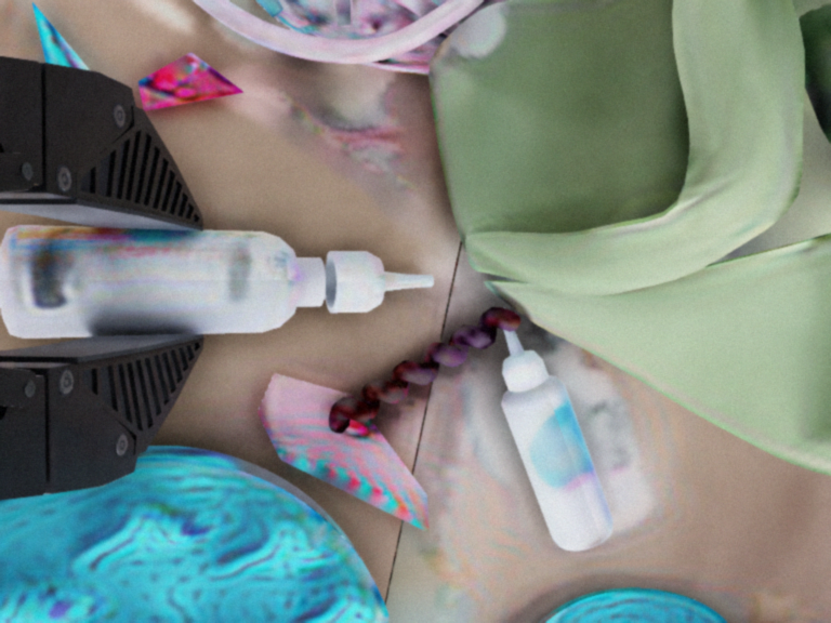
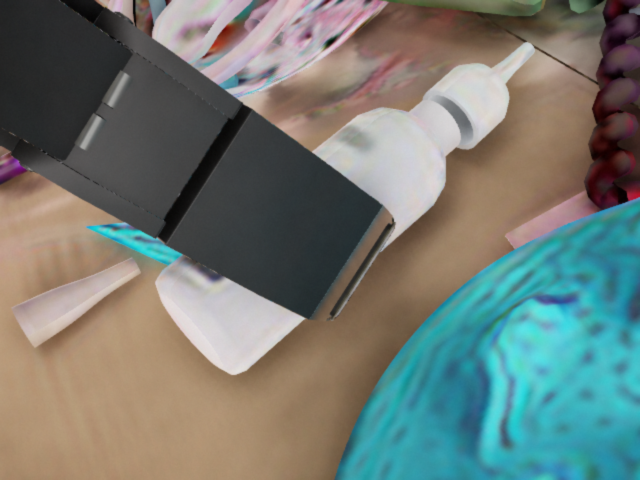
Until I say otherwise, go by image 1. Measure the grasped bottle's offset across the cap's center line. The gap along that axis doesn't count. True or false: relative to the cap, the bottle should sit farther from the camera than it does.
True
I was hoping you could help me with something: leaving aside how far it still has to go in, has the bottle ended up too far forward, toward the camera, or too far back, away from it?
forward
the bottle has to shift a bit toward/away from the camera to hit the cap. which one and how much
away, 1.6 mm
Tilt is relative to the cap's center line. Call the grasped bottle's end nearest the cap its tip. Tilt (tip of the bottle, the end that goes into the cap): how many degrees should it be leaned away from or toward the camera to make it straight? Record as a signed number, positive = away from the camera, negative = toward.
-2°
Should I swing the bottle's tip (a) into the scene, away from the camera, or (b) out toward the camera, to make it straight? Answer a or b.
b
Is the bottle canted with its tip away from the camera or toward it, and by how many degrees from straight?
Tip away from the camera, 2°
